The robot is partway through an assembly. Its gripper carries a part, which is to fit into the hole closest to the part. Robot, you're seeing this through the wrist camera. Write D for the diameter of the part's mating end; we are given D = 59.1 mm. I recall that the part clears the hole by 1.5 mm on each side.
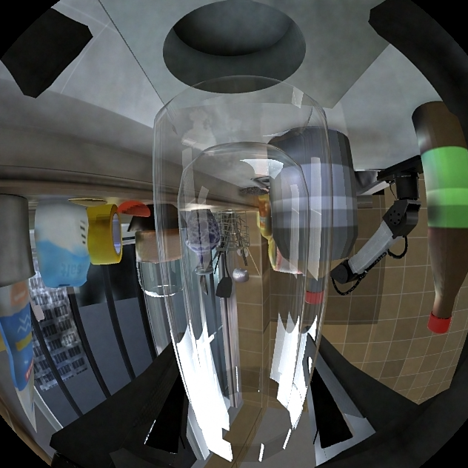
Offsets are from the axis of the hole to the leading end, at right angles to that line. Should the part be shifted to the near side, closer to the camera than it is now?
No
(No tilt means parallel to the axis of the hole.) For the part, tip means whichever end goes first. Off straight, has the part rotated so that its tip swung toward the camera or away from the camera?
Toward the camera
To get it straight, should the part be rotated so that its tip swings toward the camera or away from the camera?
Away from the camera
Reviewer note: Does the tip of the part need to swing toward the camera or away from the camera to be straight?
The tip needs to swing 5° away from the camera.
